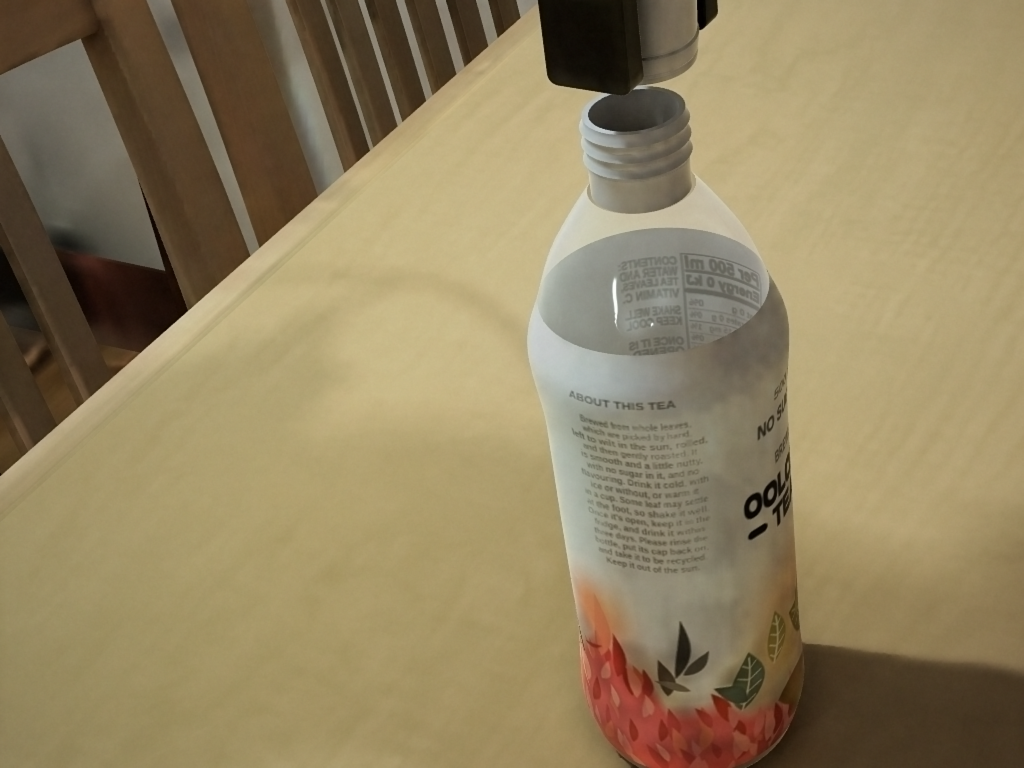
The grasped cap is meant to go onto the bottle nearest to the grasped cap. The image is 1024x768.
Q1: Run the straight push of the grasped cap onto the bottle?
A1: No. Swing the grasped cap's upper end 7° to the left and 4° further from the camera, pivoting on its lower end. Then push it straight on.
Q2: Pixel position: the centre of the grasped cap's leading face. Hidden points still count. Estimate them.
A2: (627, 51)
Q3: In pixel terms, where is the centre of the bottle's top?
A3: (633, 109)
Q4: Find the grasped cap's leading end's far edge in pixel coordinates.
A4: (624, 18)
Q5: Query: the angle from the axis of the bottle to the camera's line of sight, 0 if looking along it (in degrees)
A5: 63°
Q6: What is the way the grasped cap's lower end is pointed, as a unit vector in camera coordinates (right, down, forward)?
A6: [0.01, 0.77, 0.64]
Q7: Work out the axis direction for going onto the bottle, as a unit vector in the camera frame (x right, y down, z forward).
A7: [0.14, 0.80, 0.58]
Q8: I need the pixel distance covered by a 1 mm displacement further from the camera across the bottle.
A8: 1.9
